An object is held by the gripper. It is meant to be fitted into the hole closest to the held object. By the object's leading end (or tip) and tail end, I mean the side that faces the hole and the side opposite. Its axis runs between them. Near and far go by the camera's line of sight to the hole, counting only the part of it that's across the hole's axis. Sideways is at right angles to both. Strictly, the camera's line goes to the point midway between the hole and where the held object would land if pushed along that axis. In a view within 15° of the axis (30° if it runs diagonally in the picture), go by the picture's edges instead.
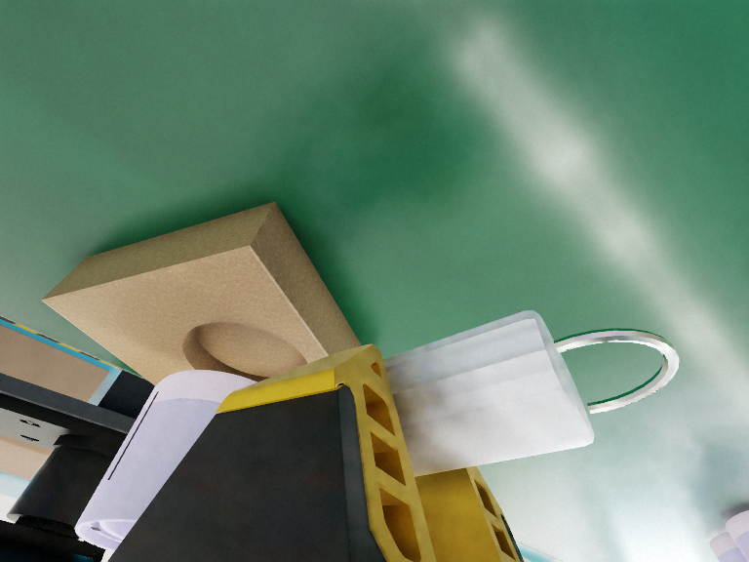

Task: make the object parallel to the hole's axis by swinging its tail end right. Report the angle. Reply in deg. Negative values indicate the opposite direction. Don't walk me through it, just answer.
-1.3

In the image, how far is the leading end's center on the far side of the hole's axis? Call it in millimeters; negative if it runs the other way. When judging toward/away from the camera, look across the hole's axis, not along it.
-11.2

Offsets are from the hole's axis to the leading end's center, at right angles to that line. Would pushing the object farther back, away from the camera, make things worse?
No

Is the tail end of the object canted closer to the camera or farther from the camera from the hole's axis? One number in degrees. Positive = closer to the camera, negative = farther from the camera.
1.8
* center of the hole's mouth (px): (247, 363)
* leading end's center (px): (227, 407)
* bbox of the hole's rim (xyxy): [182, 322, 310, 397]
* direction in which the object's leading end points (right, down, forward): [0.06, -0.67, 0.74]
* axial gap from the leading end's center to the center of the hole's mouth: 30.8 mm
